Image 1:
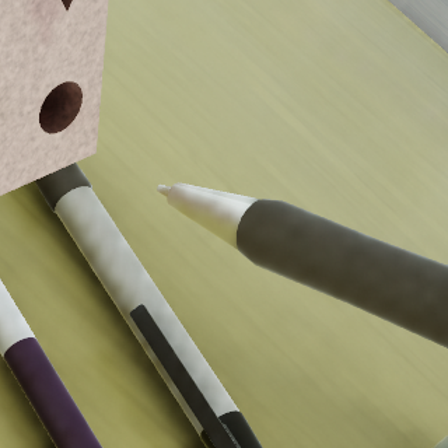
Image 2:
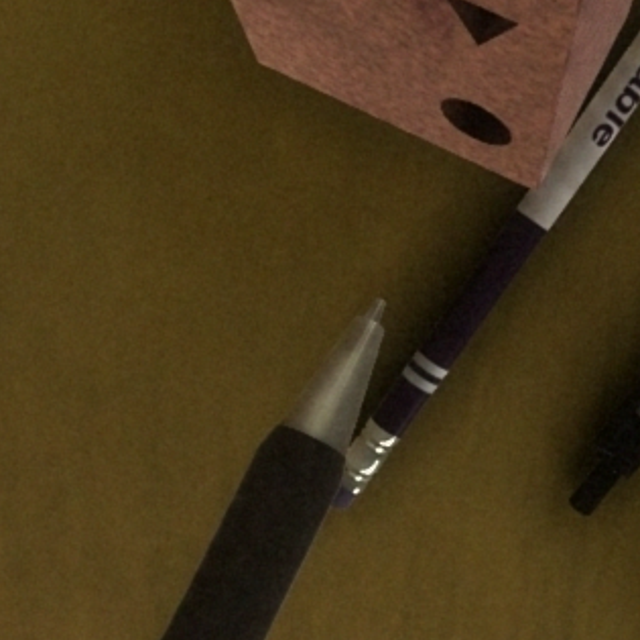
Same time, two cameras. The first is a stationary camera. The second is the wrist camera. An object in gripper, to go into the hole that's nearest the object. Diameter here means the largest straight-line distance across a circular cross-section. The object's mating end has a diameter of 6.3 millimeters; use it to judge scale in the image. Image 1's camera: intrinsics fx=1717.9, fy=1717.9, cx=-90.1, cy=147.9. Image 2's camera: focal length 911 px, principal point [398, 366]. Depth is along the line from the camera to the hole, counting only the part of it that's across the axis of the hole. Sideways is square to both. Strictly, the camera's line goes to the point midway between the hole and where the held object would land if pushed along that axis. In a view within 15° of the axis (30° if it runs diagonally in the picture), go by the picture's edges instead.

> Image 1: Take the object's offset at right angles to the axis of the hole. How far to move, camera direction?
1.4 mm toward the camera.
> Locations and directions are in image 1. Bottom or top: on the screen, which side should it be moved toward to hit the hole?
top
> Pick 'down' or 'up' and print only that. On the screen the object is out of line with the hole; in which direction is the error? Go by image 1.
down
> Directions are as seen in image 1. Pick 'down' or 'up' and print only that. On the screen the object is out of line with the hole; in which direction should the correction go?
up
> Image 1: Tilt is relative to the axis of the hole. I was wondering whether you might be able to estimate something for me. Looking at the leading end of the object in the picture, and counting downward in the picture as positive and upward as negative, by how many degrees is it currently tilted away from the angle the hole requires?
+8.7°
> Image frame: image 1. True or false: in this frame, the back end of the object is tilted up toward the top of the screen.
True
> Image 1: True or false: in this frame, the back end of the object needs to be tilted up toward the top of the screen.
False
